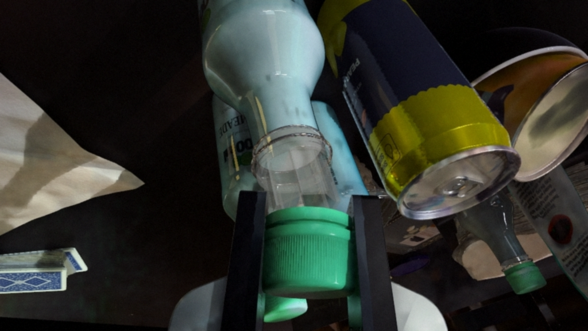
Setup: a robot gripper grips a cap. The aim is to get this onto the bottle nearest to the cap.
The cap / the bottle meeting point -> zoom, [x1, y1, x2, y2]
[250, 160, 400, 310]
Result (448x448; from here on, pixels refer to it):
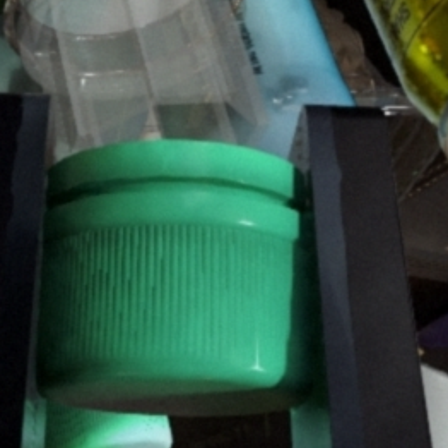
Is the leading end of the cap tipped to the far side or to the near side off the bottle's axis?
near side
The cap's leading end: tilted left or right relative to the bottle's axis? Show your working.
Leading end at (174, 185)
10 mm back along its center line: (174, 293)
If it were straight, that would be at (201, 285)
The difference has a component of 29.1 px left
At about 11.22 px/mm, that's 29.1 / 11.22 = 2.6 mm
Its rear end leans asin(2.6 / 10) = 15° that way, so its leading end points right
Answer: right
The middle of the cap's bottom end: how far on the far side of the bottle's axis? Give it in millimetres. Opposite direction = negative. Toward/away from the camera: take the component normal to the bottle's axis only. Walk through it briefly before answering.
Leading end at (174, 185), bottle at (166, 151)
Gap along the axis ≈ 3.7 mm
Pushed straight on, it lands at (165, 151)
Its miss has a component of 0.6 px to the near side
Scale that way ≈ 4.88 px/mm
Offset = 0.6 / 4.88 = 0.1 mm
Answer: -0.1
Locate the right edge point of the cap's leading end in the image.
(308, 183)
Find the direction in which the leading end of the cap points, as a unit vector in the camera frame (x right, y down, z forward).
[0.03, -0.89, 0.46]
